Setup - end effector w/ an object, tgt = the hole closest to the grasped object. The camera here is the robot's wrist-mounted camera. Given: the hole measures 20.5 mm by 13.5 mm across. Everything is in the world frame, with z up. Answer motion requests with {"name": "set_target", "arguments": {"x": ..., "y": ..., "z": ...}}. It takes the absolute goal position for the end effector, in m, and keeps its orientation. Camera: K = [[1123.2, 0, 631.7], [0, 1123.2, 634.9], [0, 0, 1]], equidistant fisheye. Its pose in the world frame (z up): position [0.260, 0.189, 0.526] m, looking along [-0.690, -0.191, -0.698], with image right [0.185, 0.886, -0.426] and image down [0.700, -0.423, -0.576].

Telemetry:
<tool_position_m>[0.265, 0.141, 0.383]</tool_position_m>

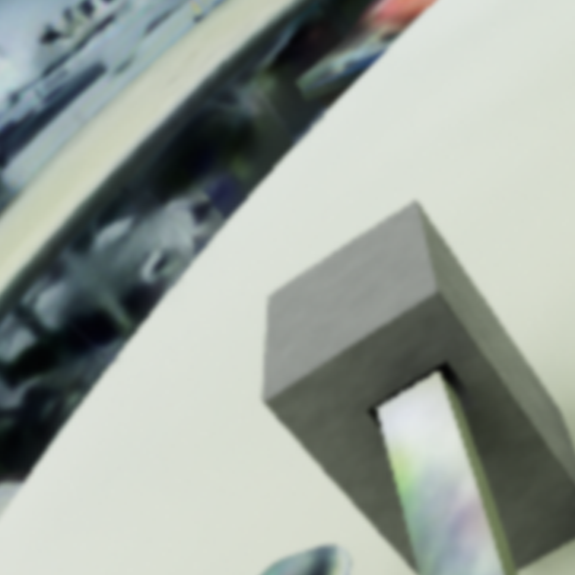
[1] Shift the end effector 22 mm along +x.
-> {"name": "set_target", "arguments": {"x": 0.287, "y": 0.141, "z": 0.383}}
